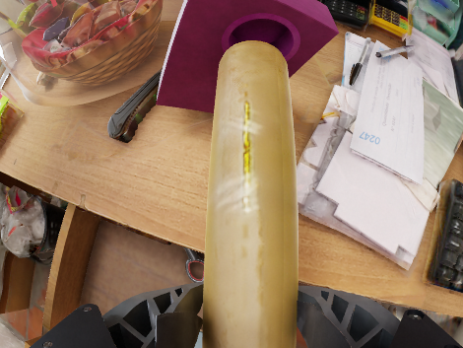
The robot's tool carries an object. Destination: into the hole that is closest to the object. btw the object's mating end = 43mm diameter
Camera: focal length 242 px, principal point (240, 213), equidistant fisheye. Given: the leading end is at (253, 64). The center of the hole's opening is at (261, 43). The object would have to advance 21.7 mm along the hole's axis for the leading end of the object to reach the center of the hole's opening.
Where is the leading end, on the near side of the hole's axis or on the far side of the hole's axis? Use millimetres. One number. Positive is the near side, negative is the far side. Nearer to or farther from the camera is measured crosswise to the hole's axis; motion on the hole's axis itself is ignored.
1.0

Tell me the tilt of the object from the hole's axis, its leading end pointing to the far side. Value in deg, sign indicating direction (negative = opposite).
3

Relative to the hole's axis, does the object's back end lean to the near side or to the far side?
near side

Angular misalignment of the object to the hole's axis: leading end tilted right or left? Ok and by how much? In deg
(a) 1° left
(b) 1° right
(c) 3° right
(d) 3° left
c

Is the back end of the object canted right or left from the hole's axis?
left

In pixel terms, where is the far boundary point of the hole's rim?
(262, 64)

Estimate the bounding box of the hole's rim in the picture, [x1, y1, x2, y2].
[228, 18, 293, 64]

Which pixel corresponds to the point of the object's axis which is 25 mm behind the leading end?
(253, 92)

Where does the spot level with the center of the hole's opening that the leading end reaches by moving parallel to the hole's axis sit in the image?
(251, 43)

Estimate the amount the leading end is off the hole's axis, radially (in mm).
6.8
